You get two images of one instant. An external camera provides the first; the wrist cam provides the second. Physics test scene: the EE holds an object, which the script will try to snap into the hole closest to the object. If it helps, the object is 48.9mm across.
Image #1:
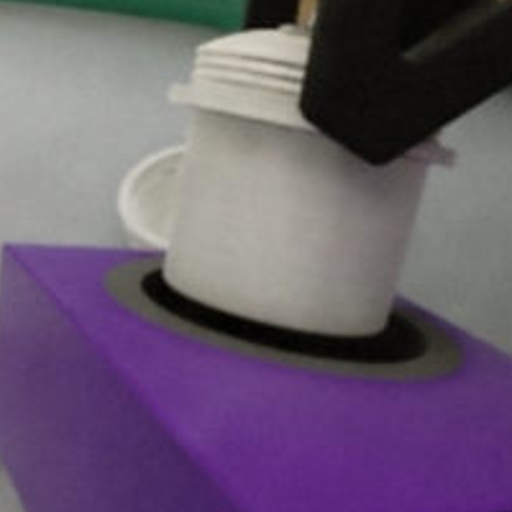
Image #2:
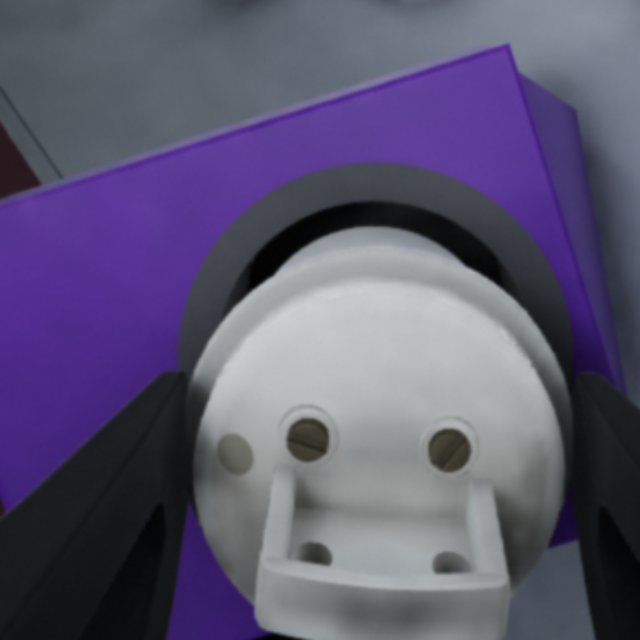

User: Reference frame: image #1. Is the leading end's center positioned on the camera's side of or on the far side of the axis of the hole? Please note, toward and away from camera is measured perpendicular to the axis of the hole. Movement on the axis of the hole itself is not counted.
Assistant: camera's side

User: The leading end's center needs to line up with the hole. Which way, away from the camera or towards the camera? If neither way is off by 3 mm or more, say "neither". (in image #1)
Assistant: neither

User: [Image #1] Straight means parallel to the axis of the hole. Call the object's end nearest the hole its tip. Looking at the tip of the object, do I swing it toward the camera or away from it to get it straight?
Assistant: Away

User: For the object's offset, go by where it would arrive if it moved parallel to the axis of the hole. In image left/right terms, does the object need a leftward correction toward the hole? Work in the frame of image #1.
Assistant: No

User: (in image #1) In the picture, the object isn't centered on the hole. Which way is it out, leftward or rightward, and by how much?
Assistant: Leftward, 2.4 mm
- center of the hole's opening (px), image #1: (286, 307)
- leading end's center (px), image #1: (274, 299)
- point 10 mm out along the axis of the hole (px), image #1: (298, 253)
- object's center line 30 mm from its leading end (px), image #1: (311, 132)
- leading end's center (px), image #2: (373, 345)
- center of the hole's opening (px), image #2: (375, 358)
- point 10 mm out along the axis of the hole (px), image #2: (374, 382)
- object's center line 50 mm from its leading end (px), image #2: (382, 528)
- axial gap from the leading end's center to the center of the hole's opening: 1.2 mm
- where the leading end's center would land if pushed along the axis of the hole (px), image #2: (373, 343)
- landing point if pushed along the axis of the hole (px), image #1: (272, 305)

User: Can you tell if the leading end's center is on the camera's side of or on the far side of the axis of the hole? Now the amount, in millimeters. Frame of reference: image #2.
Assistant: camera's side, 2.6 mm

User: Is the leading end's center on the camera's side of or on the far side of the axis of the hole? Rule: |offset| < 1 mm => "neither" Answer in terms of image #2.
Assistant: camera's side
